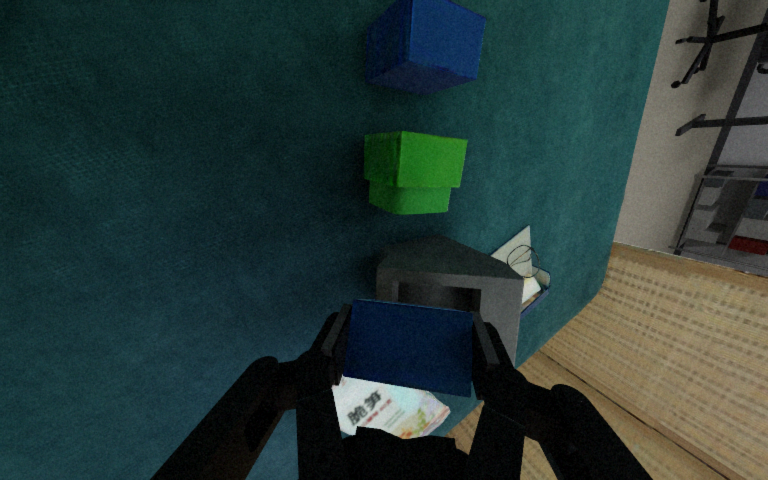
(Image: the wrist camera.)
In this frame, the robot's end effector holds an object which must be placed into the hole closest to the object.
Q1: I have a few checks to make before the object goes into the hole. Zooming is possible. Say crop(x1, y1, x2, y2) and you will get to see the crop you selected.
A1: crop(310, 250, 540, 480)
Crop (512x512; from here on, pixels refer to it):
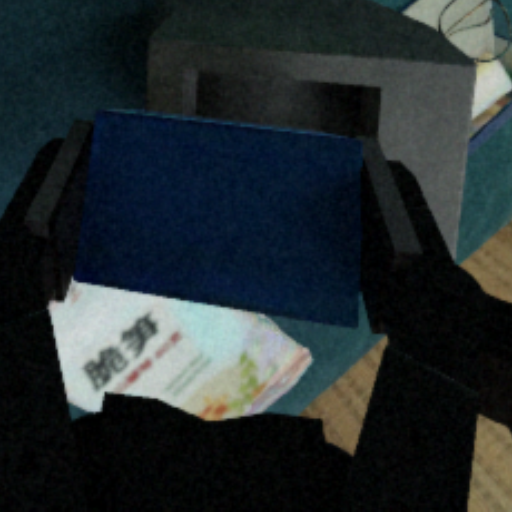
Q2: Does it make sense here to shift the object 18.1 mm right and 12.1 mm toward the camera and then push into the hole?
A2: No. Tilt the object's rear end 3° left and 23° away from the camera, pivoting on its leading end. Then make that move, and slide it straight in.
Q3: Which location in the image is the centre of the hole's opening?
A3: (275, 135)
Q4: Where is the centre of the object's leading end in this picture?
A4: (216, 176)
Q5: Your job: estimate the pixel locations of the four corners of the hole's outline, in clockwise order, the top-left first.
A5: (182, 69), (382, 87), (371, 205), (179, 179)
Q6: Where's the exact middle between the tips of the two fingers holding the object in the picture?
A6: (219, 158)
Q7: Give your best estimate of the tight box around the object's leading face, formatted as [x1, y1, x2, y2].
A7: [118, 108, 314, 251]
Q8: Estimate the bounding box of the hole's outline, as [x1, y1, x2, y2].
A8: [179, 69, 382, 205]
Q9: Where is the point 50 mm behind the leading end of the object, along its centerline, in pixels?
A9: (215, 200)
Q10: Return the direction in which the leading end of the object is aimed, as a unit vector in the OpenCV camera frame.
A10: [0.10, 0.24, 0.97]
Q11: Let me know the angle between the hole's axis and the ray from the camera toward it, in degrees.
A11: 25°
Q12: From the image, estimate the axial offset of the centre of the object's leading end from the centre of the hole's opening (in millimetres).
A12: 14.0 mm
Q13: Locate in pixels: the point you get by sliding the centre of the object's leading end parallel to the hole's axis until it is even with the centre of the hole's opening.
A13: (221, 157)
